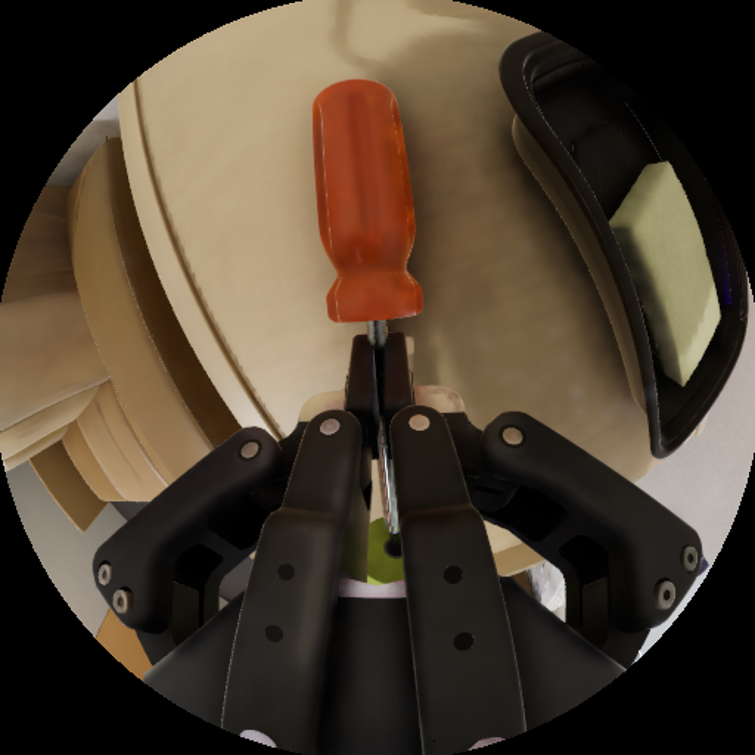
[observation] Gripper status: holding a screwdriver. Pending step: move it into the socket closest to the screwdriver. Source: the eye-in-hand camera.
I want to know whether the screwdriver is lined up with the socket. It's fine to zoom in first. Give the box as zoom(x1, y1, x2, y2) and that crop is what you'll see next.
zoom(310, 480, 460, 630)
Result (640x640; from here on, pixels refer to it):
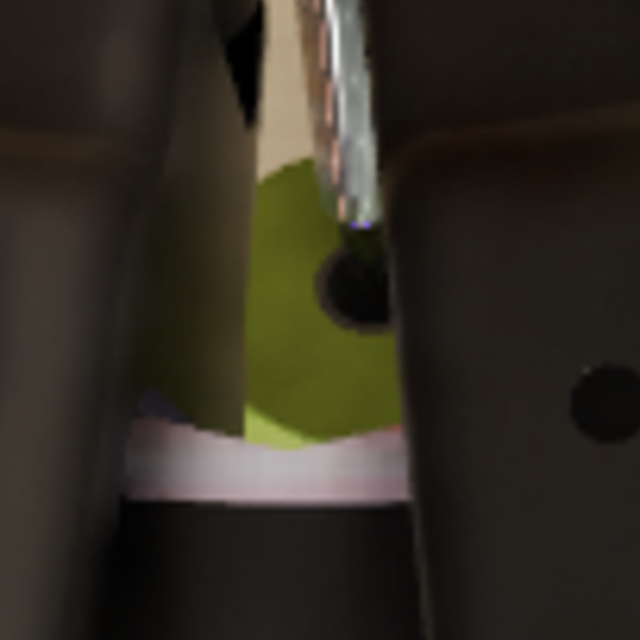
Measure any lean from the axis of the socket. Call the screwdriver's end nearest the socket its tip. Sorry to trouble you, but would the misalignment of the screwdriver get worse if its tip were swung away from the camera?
No
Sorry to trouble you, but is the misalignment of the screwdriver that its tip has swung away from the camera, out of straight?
No
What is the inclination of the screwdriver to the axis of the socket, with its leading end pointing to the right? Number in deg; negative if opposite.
1
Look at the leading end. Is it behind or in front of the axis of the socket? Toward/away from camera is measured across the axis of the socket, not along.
Behind
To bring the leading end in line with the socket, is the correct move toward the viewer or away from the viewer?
Toward
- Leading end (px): (370, 261)
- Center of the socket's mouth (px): (374, 284)
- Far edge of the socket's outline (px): (372, 244)
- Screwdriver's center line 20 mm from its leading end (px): (360, 148)
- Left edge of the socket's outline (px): (325, 286)
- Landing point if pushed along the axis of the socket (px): (370, 268)
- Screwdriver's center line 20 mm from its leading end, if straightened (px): (365, 168)
